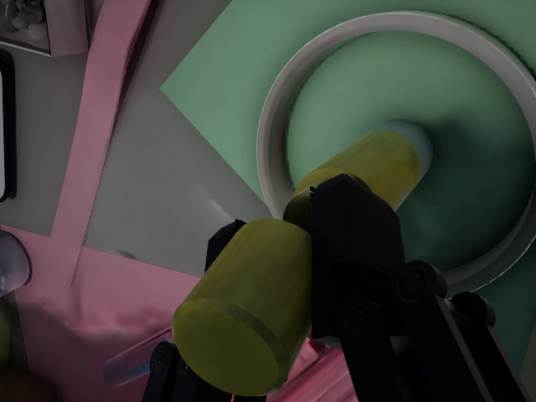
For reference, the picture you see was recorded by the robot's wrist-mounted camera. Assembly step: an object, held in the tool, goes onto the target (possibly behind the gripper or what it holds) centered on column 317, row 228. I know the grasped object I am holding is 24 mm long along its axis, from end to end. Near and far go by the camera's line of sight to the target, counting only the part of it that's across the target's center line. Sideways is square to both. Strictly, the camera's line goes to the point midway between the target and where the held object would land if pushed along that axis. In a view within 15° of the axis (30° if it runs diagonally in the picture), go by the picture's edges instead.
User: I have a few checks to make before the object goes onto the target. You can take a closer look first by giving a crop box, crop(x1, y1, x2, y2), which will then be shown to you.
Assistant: crop(100, 122, 380, 402)
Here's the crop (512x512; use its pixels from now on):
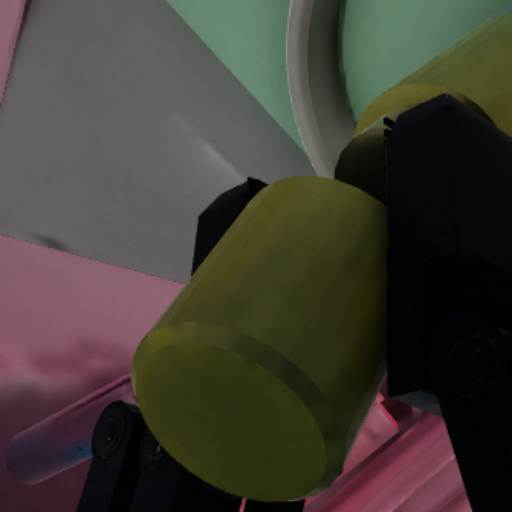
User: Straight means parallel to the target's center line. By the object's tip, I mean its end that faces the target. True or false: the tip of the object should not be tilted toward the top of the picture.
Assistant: True
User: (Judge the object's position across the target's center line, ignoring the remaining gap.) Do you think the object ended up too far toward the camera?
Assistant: No
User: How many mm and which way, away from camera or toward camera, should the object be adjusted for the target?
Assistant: 3 mm toward the camera.
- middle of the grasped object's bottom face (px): (330, 259)
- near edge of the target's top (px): (443, 150)
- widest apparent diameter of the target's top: 144 px
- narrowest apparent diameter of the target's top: 121 px
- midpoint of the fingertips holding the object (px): (362, 154)
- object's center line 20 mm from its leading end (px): (247, 393)
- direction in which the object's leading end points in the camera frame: [0.39, -0.51, 0.77]
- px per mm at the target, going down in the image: 8.8
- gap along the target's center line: 13 mm
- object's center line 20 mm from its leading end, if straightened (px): (230, 354)
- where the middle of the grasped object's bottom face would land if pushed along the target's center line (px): (380, 211)
